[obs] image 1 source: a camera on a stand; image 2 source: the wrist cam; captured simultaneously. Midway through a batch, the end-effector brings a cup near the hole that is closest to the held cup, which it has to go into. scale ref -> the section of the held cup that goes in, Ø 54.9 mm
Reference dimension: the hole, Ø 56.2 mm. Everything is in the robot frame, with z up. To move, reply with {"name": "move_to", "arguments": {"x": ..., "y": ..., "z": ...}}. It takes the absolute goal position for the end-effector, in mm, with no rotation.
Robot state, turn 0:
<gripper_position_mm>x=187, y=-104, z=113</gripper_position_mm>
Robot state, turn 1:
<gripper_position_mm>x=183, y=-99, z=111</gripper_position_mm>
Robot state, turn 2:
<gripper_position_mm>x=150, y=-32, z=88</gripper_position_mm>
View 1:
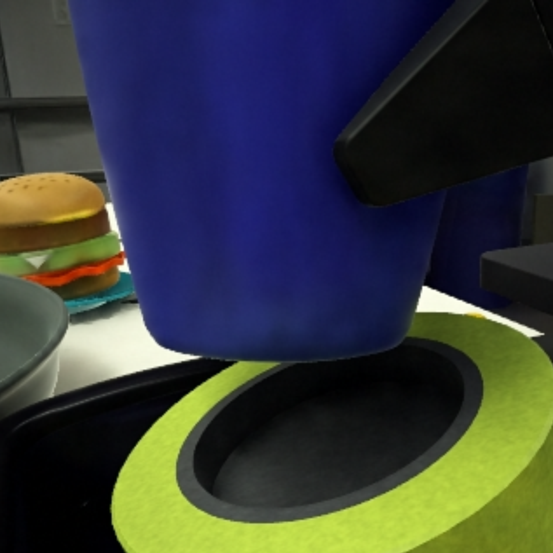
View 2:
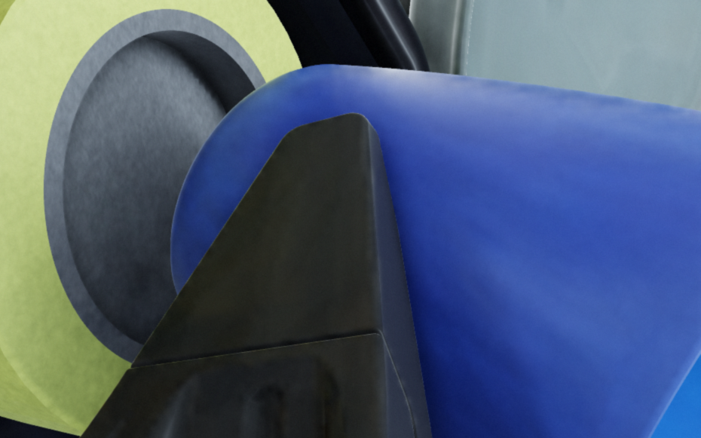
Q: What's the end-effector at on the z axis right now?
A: 88
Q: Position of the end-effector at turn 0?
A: x=187, y=-104, z=113
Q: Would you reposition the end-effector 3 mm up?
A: {"name": "move_to", "arguments": {"x": 150, "y": -32, "z": 91}}
